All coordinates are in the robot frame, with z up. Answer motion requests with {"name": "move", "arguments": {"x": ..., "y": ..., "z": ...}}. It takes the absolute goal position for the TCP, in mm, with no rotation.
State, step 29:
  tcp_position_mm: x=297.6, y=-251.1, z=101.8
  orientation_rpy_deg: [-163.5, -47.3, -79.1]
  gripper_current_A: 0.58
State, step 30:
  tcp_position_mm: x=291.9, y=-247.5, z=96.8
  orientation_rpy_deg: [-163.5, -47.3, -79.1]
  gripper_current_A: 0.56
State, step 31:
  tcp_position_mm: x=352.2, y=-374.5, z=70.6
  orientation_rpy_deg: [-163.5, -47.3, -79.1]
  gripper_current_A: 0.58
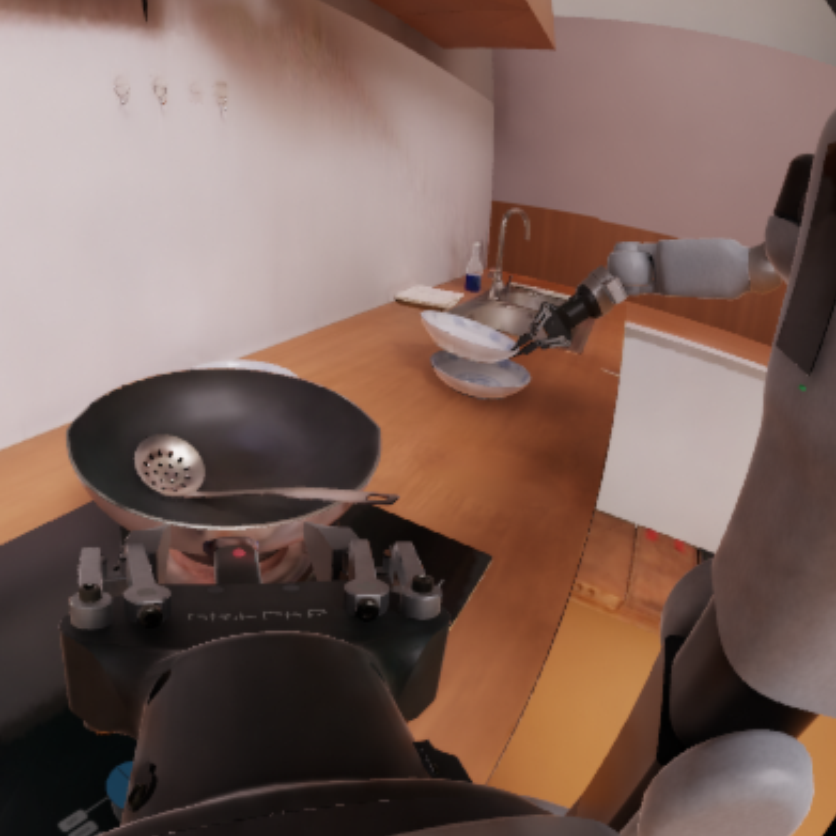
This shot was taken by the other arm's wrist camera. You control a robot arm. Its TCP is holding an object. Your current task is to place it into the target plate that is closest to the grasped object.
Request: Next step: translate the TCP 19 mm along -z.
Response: {"name": "move", "arguments": {"x": 352.2, "y": -374.5, "z": 51.6}}

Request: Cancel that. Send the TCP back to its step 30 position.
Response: {"name": "move", "arguments": {"x": 291.9, "y": -247.5, "z": 96.8}}
